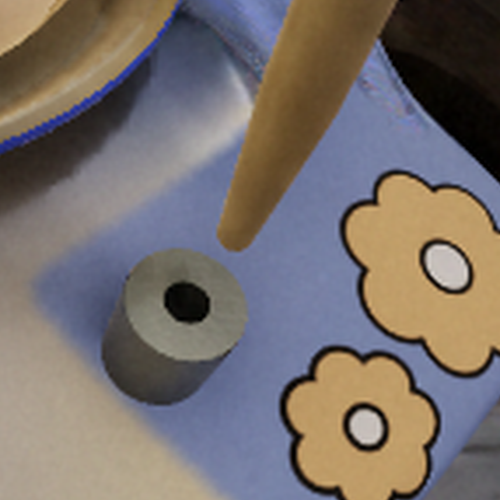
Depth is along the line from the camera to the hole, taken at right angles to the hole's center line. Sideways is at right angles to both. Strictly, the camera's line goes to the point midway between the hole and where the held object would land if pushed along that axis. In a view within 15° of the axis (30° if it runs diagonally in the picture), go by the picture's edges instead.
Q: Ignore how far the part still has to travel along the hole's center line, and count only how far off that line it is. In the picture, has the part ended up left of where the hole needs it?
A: No

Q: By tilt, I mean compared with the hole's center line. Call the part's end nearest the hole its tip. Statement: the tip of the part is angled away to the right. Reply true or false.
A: true

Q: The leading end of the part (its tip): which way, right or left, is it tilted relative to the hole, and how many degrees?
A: Right, 3°

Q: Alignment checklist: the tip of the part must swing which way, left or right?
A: left

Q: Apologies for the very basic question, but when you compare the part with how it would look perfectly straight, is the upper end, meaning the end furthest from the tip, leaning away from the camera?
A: No
